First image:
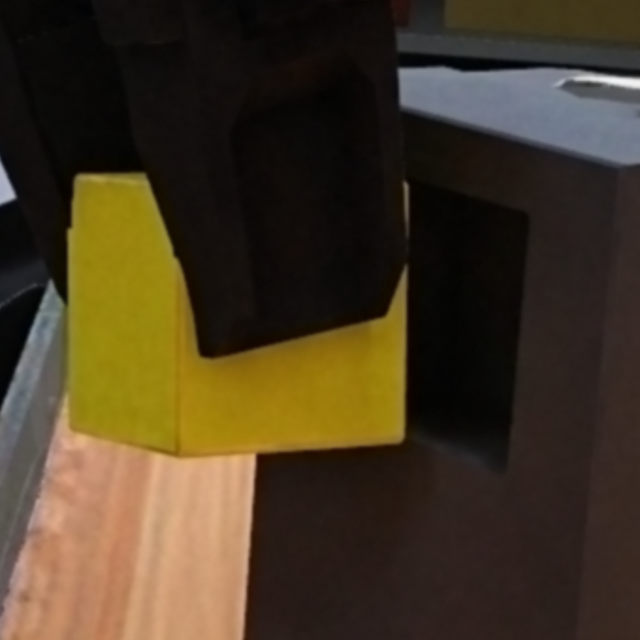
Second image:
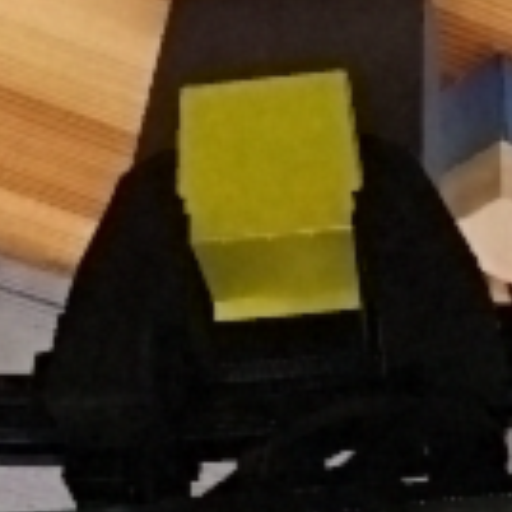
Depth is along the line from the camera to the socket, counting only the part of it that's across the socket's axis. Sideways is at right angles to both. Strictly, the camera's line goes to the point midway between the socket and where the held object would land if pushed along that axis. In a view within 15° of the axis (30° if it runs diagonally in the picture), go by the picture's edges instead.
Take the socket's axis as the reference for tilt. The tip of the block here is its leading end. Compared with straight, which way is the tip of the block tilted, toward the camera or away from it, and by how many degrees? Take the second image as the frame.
Away from the camera, 5.1°
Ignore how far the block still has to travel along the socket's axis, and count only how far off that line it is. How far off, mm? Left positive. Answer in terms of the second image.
-8 mm
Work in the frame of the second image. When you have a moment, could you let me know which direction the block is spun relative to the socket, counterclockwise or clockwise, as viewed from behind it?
Counterclockwise
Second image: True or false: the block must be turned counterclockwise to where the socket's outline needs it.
False
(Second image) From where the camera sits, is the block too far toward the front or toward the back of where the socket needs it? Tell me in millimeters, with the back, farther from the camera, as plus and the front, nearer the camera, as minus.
-5 mm
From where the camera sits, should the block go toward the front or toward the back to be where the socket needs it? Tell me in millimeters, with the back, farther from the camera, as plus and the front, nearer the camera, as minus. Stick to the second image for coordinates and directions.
+5 mm
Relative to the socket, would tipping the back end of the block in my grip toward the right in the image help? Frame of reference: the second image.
No
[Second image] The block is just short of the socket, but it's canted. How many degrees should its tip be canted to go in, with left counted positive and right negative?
-6.7°
